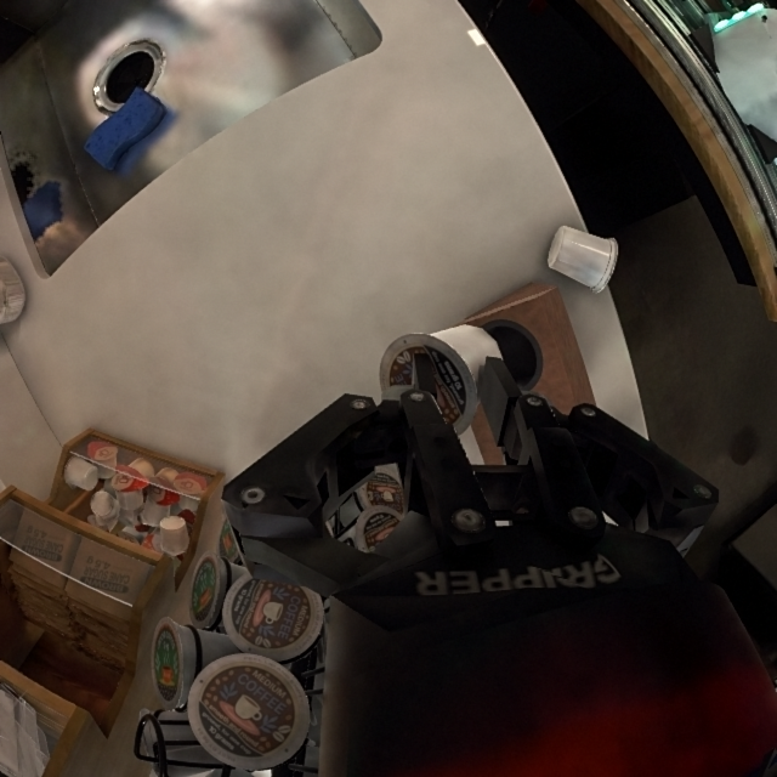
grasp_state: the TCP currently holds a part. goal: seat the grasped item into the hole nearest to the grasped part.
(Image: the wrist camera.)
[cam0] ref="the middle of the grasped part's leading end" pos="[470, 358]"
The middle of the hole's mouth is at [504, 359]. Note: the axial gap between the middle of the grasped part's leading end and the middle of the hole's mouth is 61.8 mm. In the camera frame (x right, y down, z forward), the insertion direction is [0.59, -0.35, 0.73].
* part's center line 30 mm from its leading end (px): [442, 377]
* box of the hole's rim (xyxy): [474, 326, 536, 391]
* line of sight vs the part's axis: 32°
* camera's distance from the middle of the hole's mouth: 27.5 cm
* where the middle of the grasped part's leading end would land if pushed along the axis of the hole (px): [511, 331]
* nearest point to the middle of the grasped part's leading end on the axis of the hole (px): [464, 391]
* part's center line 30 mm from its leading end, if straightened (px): [443, 377]

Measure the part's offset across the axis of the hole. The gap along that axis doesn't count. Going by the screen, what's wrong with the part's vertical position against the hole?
It's high

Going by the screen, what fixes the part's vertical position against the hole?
Bring it lower
